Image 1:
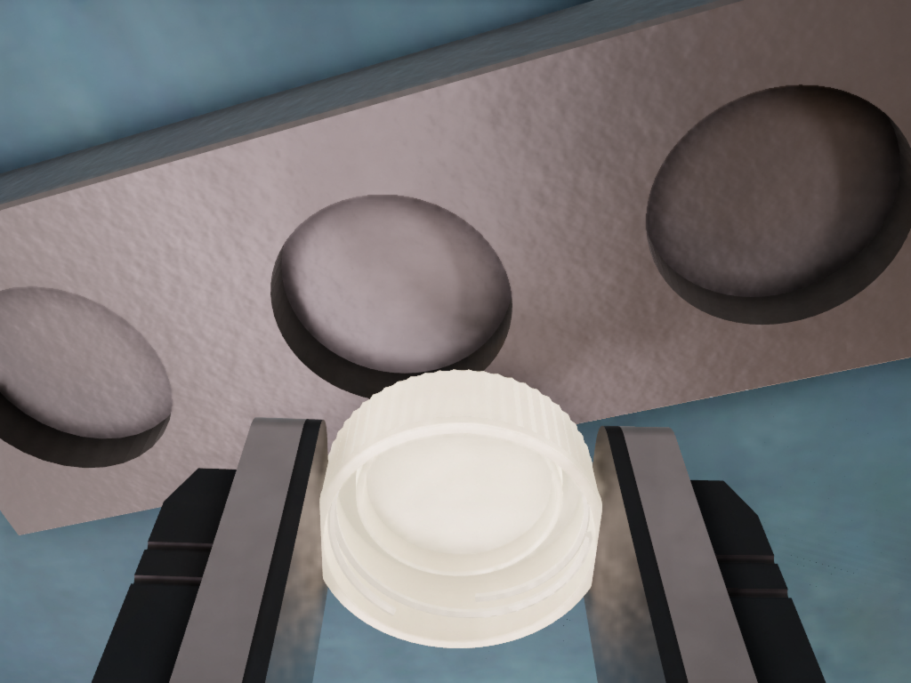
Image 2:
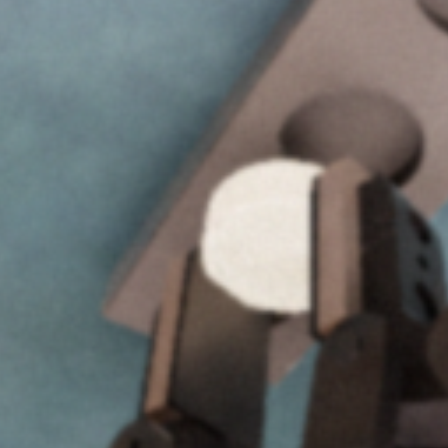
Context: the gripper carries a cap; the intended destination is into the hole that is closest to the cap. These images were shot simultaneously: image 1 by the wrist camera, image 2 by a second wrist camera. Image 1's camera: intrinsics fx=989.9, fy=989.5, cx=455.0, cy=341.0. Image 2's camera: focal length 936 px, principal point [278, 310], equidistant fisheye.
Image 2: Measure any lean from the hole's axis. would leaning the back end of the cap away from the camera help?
no
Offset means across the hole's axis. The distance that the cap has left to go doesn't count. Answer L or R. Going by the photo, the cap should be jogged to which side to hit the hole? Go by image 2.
R
